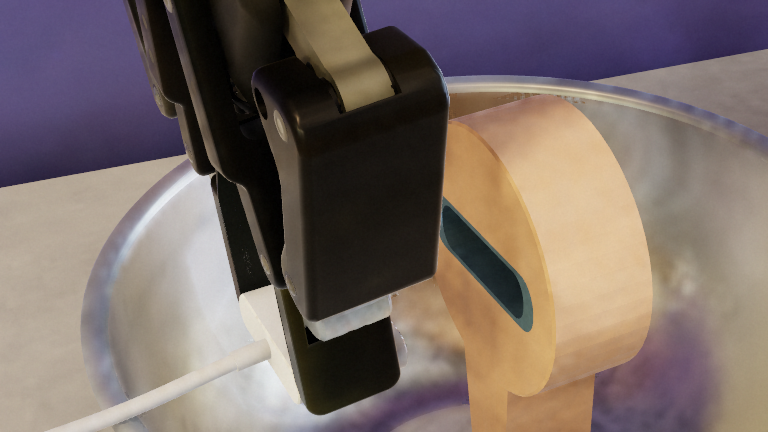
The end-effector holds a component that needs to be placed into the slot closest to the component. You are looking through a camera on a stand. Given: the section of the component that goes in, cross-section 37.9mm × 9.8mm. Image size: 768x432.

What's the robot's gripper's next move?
Move the component 3.9 mm toward the top of the picture and 3.0 mm toward the viewer. Then guide it straight in.
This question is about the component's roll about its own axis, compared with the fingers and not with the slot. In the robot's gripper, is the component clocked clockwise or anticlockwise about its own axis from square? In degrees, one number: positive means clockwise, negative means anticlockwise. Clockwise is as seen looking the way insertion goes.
0.8
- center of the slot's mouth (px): [481, 260]
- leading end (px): [376, 311]
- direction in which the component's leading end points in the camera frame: [0.91, -0.25, 0.33]
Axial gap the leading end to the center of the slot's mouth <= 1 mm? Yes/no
no
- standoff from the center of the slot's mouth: 27.4 mm
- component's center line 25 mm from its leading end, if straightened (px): [275, 344]
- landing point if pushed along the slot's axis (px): [481, 277]
